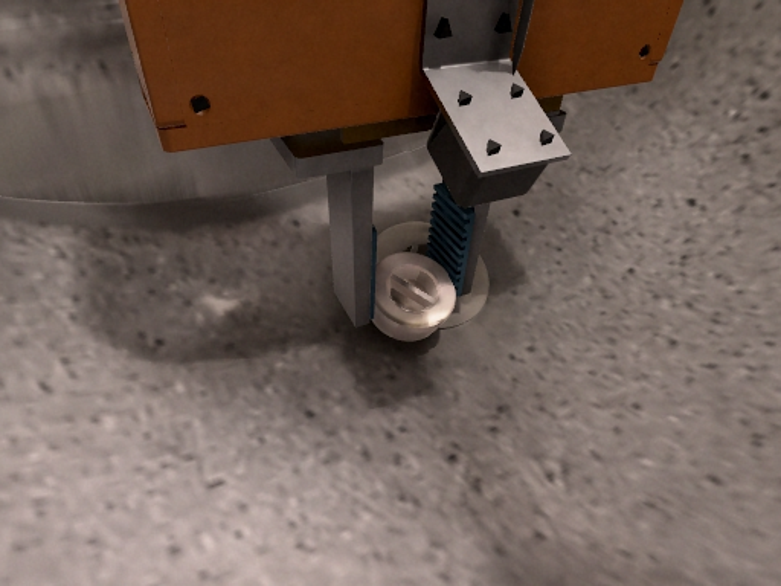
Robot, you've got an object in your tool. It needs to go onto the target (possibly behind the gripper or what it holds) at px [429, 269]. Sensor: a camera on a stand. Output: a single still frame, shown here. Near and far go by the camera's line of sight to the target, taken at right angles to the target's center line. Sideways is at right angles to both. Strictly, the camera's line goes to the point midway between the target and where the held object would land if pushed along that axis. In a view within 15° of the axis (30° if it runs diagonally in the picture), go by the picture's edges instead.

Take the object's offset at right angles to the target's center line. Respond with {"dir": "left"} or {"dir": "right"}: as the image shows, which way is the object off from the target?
{"dir": "left"}
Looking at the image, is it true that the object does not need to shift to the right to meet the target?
No
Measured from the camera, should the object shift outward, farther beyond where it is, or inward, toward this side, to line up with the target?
Outward
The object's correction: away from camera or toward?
Away from the camera.
